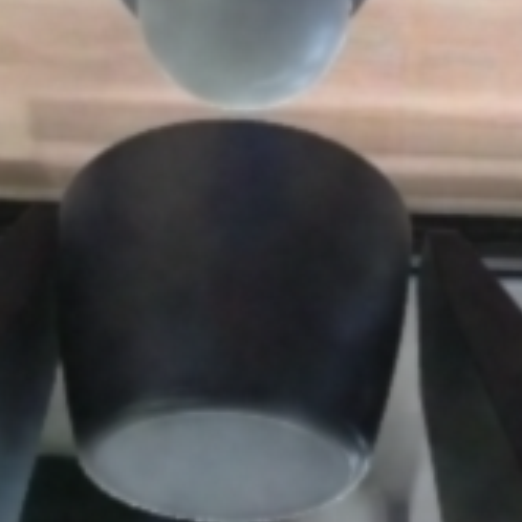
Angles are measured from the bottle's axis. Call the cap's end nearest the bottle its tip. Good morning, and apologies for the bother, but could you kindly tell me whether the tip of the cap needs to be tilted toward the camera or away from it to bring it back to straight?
Toward

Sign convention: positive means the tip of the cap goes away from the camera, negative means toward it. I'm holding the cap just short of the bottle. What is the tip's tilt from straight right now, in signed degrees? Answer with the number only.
3

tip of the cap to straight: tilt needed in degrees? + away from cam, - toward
-3°
